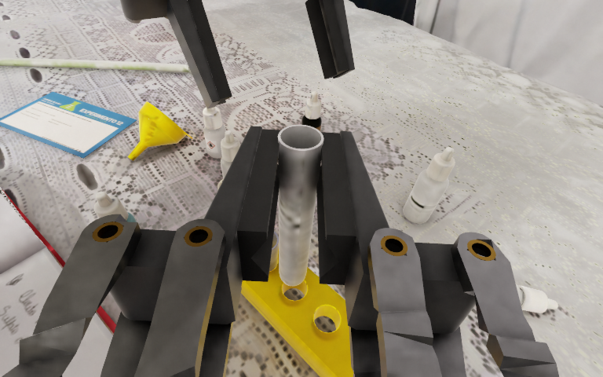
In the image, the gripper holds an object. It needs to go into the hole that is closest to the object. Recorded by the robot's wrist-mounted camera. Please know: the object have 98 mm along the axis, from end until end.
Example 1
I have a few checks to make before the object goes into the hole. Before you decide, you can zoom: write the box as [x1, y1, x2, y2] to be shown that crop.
[220, 210, 340, 330]
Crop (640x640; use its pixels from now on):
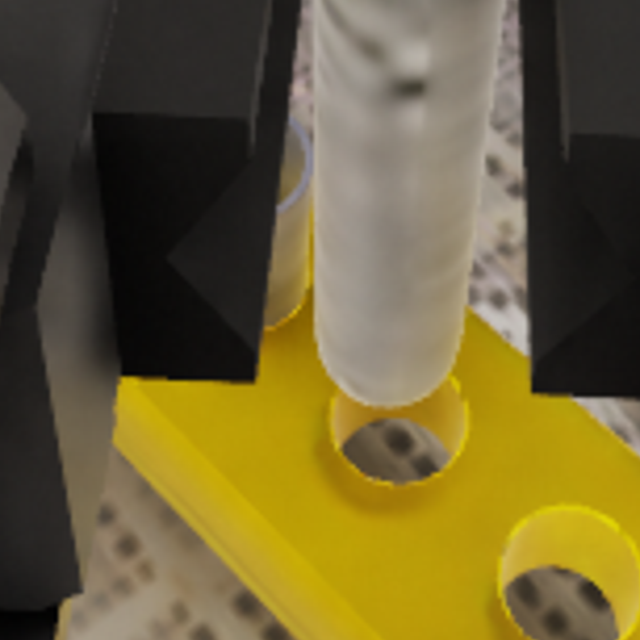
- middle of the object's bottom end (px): (387, 358)
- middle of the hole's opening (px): (399, 417)
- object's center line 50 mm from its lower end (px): (404, 63)
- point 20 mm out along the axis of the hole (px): (407, 337)
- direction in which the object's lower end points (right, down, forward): [-0.05, 0.72, 0.69]
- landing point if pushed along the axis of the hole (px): (380, 436)
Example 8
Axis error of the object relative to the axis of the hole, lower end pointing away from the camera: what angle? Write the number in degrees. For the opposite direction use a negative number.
-4
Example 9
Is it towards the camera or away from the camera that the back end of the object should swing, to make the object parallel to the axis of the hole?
towards
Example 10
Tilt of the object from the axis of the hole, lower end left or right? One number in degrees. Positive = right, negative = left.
1
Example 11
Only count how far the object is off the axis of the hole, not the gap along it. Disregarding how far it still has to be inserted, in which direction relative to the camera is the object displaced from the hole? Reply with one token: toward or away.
toward
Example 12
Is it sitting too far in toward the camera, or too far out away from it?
Too far in toward the camera
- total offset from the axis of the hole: 3.3 mm
